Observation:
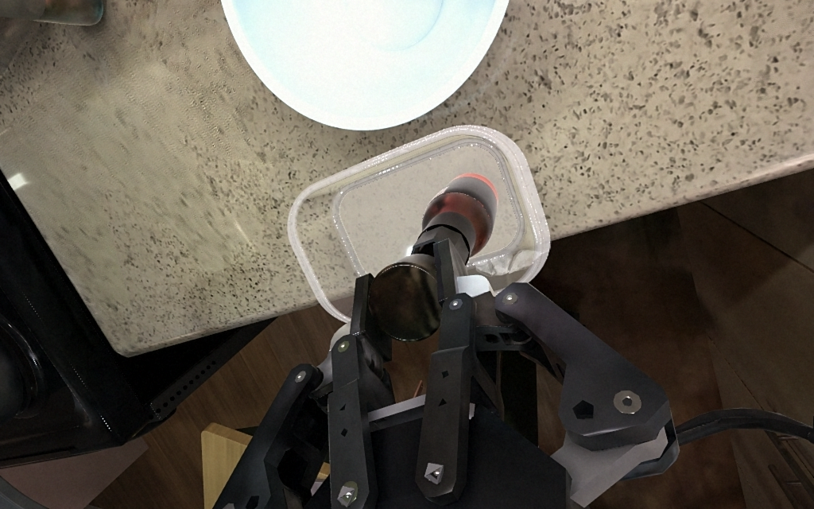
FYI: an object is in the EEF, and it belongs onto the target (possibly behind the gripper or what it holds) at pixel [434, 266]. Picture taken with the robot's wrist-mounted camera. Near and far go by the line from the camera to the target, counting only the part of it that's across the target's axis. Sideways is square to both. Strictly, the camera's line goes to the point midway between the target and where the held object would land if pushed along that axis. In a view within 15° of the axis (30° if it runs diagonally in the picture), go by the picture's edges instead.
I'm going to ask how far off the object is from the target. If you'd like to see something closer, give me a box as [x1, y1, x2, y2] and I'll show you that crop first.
[360, 220, 490, 350]
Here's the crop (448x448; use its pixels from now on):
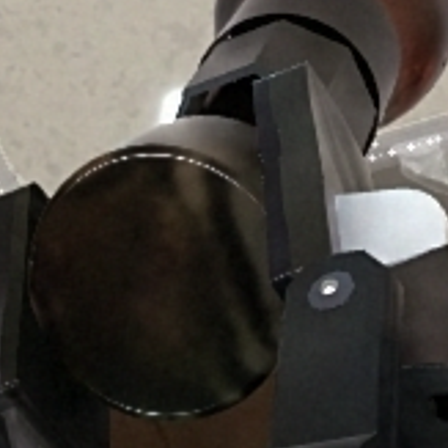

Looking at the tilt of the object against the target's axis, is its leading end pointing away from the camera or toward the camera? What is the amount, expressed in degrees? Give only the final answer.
Away, 11°

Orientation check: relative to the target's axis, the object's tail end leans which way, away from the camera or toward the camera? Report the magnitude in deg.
Toward, 11°

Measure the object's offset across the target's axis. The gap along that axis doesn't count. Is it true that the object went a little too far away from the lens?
Yes

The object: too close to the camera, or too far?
Too far

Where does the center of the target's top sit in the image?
(256, 159)

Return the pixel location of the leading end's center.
(209, 241)

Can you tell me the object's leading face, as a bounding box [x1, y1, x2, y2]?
[89, 115, 334, 365]

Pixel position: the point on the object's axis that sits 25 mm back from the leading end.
(160, 287)

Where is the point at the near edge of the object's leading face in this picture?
(271, 133)

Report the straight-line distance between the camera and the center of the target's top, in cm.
20.9 cm

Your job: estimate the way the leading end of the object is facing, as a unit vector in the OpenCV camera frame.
[0.26, -0.13, 0.96]

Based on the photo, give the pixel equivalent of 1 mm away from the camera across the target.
6.3

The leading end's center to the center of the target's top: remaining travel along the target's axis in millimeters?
17.8 mm

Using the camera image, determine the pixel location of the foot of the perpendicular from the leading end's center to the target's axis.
(229, 208)

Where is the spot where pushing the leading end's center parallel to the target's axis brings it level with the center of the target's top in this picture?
(237, 190)

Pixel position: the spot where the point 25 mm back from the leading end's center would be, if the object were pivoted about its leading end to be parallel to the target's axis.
(160, 330)
